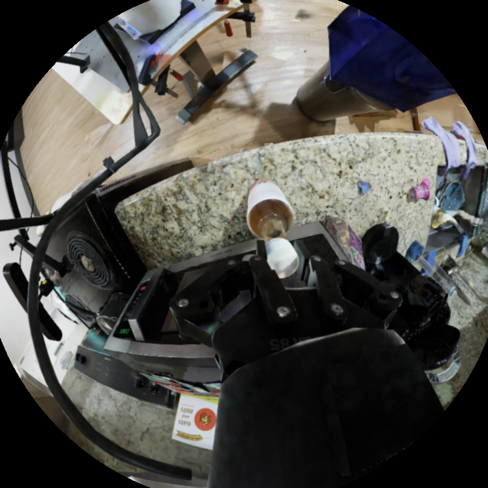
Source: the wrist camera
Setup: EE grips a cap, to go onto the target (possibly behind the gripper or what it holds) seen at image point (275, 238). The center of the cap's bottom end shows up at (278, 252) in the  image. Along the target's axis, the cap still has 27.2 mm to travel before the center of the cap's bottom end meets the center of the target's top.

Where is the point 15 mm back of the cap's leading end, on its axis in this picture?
(280, 259)
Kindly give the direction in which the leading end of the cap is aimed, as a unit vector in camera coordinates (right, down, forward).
[0.04, -0.38, 0.92]
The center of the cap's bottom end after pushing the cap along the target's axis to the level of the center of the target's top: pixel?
(274, 238)
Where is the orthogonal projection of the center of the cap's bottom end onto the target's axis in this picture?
(278, 252)
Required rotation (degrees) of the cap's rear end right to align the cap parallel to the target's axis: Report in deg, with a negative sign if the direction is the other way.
-2
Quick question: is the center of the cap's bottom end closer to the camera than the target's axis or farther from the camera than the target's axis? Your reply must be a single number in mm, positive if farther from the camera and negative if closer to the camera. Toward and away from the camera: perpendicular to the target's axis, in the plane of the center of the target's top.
0.0
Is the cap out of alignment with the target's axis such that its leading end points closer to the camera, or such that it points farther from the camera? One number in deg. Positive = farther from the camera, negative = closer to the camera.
8
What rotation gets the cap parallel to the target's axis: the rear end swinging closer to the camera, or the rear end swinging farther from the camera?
farther
